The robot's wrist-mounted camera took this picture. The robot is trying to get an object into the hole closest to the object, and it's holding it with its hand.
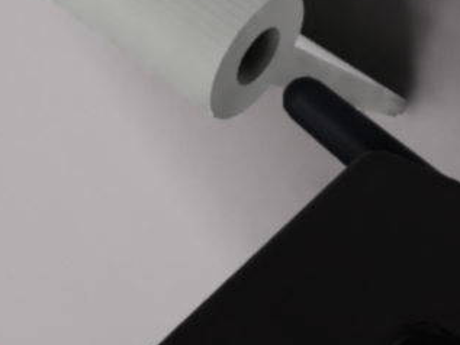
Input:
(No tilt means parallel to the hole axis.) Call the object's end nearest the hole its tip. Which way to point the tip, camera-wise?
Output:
Away from the camera.
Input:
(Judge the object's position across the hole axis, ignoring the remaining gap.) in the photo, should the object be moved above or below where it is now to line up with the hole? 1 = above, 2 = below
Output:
1
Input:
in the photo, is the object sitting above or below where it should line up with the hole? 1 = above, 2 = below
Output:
2
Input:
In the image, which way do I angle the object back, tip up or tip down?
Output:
Tip down
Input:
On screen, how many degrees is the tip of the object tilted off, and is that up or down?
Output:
5°, up
